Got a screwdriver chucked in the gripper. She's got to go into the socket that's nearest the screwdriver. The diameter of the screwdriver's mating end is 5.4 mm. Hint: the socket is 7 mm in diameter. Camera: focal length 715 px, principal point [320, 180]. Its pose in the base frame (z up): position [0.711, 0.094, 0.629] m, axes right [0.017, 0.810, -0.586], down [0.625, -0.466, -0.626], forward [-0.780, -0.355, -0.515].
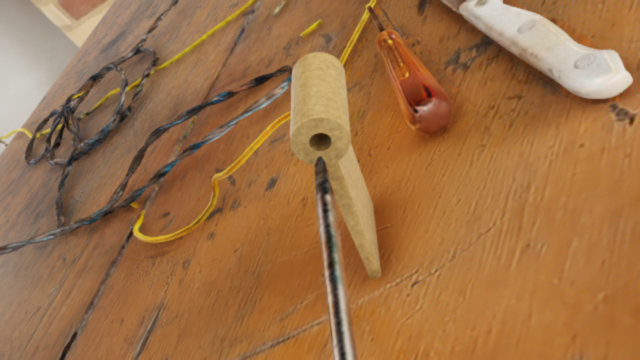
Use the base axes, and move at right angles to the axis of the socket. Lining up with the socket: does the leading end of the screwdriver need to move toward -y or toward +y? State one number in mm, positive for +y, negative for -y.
0
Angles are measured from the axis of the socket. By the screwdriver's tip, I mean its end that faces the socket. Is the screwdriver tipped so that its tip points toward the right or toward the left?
Its tip points toward the left.
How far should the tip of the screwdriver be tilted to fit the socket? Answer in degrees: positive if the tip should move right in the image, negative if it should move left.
+4°
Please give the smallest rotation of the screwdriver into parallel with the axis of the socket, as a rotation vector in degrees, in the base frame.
[0, -3, -2]
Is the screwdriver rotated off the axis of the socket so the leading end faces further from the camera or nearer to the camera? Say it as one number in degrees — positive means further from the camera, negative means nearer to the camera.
-2
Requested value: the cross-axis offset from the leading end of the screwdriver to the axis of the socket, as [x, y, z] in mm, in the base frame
[0.0, 0.2, -0.2]
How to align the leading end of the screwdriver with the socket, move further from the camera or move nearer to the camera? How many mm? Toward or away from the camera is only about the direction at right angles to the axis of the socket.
0 mm
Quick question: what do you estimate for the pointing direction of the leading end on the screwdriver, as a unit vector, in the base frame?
[-1.00, -0.04, 0.06]
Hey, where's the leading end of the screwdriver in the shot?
[320, 157]
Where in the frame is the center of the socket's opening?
[320, 142]
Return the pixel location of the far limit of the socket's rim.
[320, 151]
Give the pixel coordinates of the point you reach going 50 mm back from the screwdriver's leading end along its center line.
[336, 281]
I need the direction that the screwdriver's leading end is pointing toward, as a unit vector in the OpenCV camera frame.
[-0.08, -0.64, 0.76]
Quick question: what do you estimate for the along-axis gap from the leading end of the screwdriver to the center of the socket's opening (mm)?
8 mm
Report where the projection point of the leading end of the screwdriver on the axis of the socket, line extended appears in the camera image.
[321, 157]
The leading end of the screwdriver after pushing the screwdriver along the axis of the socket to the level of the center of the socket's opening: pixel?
[319, 142]
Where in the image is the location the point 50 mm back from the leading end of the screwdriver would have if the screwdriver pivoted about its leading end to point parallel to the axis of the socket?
[323, 278]
